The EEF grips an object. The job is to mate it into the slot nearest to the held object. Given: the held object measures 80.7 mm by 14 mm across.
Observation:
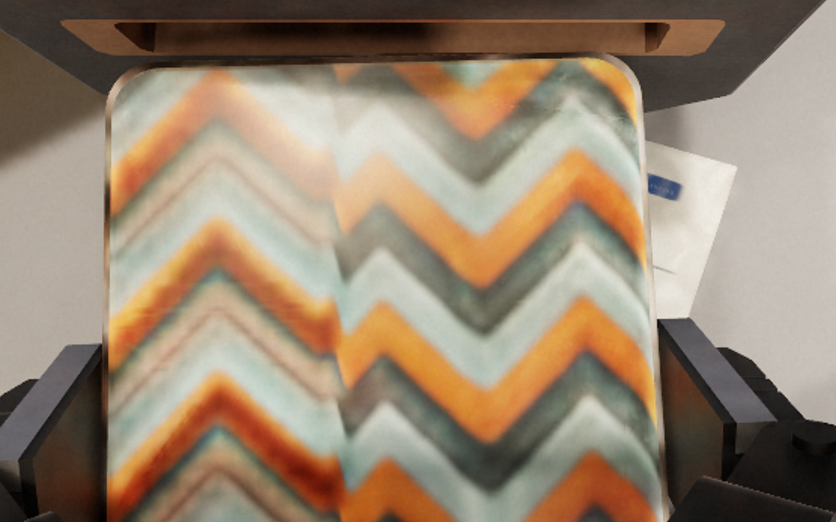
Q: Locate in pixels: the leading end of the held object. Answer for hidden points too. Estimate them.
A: [377, 64]
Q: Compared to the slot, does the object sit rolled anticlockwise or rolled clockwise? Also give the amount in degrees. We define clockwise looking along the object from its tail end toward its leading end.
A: 5° clockwise
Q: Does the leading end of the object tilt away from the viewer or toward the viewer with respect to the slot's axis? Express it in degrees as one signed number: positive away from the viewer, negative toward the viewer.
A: -2
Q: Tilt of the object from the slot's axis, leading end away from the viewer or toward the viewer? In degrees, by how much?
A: 2° toward
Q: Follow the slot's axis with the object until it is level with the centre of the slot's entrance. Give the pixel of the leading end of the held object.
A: [377, 49]
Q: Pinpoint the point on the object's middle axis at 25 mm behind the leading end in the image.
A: [381, 223]
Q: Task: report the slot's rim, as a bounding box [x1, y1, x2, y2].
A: [109, 22, 673, 53]
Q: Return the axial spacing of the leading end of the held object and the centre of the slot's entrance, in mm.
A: 2.4
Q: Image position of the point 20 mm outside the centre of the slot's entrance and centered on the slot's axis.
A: [389, 168]
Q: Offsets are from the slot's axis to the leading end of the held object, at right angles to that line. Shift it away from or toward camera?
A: Toward
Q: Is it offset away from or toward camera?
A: Away
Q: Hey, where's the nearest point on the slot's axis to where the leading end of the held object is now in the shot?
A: [392, 53]
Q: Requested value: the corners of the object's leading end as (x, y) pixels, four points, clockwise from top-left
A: [122, 58], [623, 47], [603, 69], [147, 80]
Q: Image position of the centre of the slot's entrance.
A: [392, 38]
